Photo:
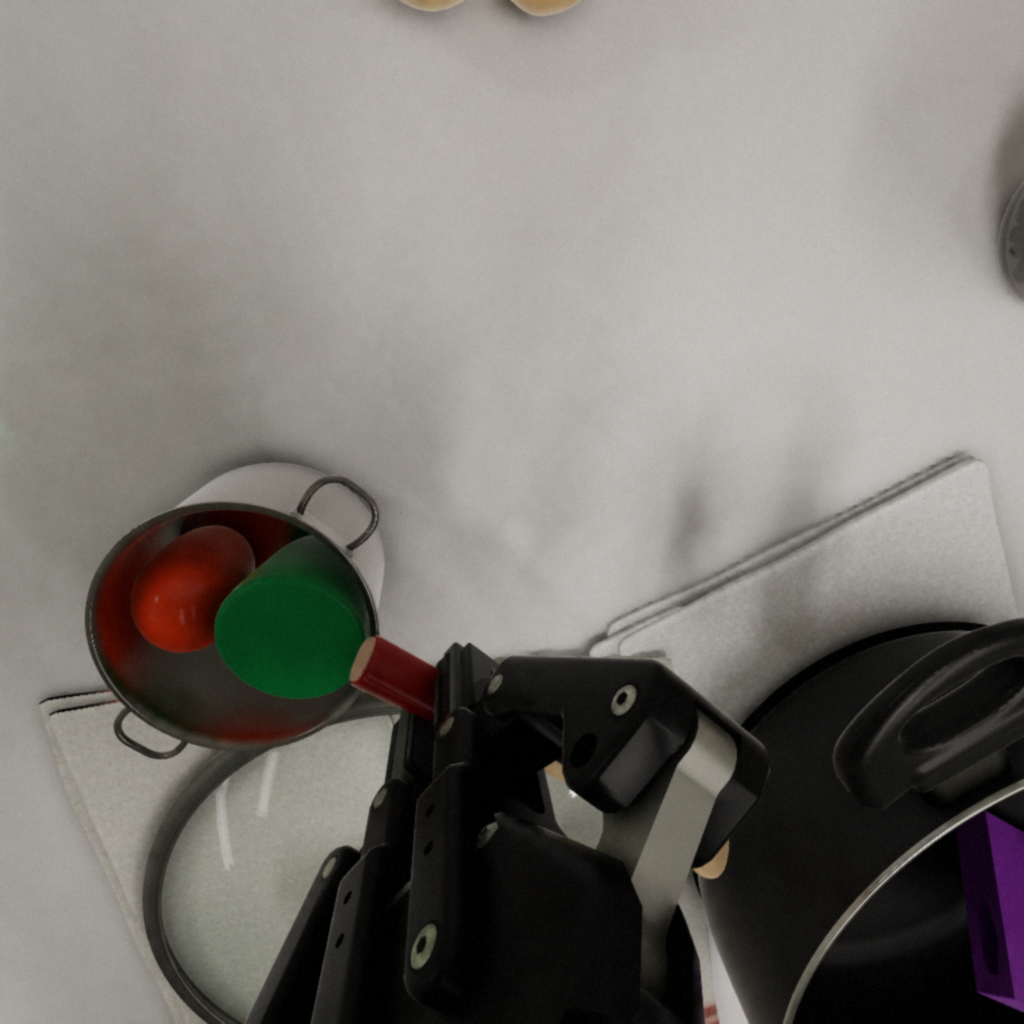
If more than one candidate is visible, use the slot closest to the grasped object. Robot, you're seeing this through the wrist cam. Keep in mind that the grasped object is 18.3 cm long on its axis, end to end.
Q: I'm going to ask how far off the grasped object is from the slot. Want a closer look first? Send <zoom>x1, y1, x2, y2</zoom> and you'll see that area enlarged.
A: <zoom>554, 554, 1024, 1024</zoom>
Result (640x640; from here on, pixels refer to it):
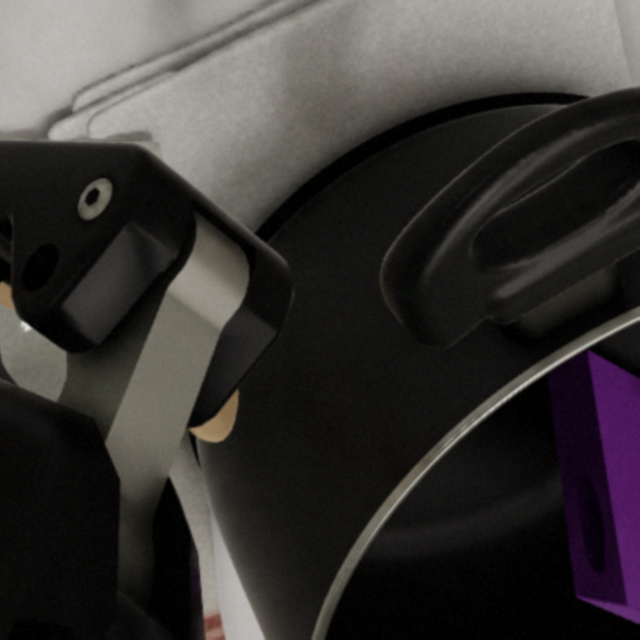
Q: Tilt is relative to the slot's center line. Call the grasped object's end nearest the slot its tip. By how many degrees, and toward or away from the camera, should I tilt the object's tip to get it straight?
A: 13.0 degrees, toward the camera.
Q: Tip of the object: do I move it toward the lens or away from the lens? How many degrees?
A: Toward the lens, 13.0°
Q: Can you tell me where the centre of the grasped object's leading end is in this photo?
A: x=234, y=397
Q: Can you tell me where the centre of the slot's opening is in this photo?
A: x=591, y=521
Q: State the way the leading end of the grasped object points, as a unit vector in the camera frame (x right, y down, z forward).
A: [0.71, 0.53, 0.45]
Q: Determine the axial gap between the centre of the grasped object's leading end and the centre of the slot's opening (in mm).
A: 168.2 mm
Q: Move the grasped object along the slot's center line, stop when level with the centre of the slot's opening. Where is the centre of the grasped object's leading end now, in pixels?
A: x=584, y=556
